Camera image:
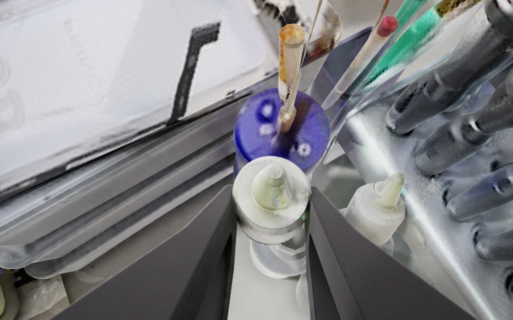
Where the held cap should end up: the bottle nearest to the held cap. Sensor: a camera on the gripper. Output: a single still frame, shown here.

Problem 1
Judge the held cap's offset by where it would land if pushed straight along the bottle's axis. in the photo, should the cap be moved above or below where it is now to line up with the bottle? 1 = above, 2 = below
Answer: 2
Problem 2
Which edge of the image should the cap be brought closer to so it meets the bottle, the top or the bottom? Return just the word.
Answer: bottom
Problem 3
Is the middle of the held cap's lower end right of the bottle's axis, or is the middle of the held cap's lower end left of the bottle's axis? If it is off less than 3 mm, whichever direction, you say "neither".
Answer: left
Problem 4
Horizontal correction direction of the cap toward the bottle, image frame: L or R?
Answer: R
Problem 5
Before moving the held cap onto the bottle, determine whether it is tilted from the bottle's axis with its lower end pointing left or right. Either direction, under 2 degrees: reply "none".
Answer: none
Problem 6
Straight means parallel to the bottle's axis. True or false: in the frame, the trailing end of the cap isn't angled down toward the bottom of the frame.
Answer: True
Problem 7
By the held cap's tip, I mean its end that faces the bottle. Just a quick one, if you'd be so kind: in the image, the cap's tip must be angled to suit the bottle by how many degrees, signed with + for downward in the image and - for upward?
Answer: -5°
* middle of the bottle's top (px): (293, 231)
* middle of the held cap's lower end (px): (269, 210)
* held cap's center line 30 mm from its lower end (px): (271, 181)
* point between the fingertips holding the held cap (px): (271, 201)
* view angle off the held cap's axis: 14 degrees
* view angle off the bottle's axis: 8 degrees
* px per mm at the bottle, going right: 2.4
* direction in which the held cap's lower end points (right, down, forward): [0.02, 0.37, 0.93]
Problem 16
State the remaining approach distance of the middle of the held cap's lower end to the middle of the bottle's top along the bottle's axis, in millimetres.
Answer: Hard to tell from nearly end-on: roughly 31 to 48 mm. A side view would help.
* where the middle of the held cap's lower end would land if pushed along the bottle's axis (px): (267, 224)
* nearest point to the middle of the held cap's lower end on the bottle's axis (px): (304, 218)
